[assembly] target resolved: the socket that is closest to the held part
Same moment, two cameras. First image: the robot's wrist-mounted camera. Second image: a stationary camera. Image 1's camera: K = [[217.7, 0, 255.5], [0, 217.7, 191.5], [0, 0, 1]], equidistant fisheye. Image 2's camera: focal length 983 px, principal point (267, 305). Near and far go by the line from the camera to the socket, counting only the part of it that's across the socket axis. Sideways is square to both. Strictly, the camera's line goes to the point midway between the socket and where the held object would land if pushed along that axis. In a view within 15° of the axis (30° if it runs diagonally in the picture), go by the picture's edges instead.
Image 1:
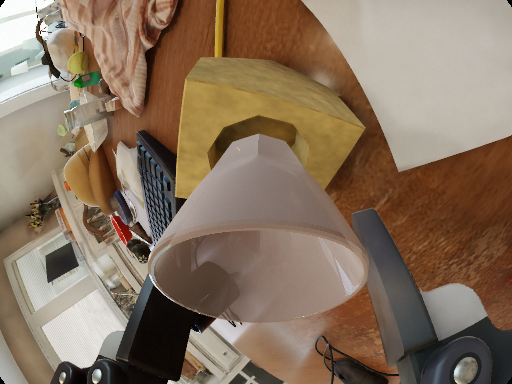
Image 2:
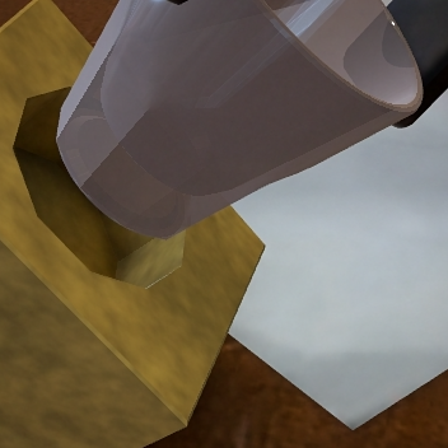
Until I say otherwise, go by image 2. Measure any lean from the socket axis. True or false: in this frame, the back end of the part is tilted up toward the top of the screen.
True
